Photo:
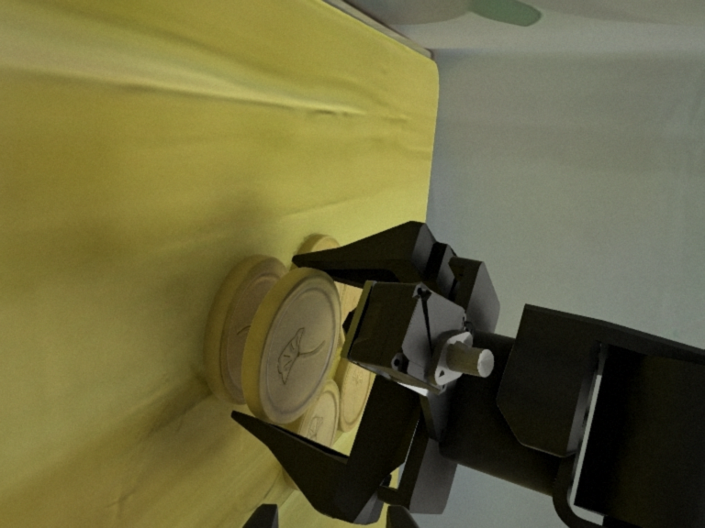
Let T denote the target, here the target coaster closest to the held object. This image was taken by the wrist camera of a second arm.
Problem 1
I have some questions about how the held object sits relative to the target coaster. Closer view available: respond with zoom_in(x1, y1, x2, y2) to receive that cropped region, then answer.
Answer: zoom_in(130, 160, 420, 450)
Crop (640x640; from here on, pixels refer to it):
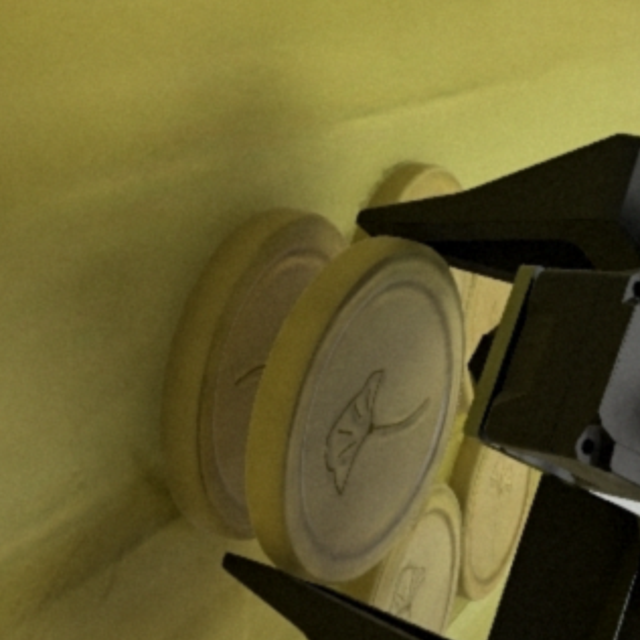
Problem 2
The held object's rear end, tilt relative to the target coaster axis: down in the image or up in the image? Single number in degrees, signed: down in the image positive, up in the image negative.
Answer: 3.4
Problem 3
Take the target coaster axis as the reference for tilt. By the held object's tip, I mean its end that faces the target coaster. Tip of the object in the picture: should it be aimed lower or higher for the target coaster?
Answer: lower
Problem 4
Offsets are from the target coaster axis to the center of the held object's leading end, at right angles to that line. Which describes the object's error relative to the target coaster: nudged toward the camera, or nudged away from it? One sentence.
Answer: It's nudged toward the camera.
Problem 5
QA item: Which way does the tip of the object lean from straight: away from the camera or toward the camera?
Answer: The tip leans 4.8° away from the camera.
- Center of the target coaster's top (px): (288, 375)
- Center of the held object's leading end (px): (349, 404)
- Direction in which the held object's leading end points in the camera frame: [-0.89, -0.19, 0.42]
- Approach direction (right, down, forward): [-0.93, -0.15, 0.34]
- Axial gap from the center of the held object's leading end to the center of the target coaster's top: 20 mm
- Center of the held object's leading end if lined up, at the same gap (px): (363, 392)
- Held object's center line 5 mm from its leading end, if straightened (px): (369, 408)
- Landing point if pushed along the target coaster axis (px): (273, 387)
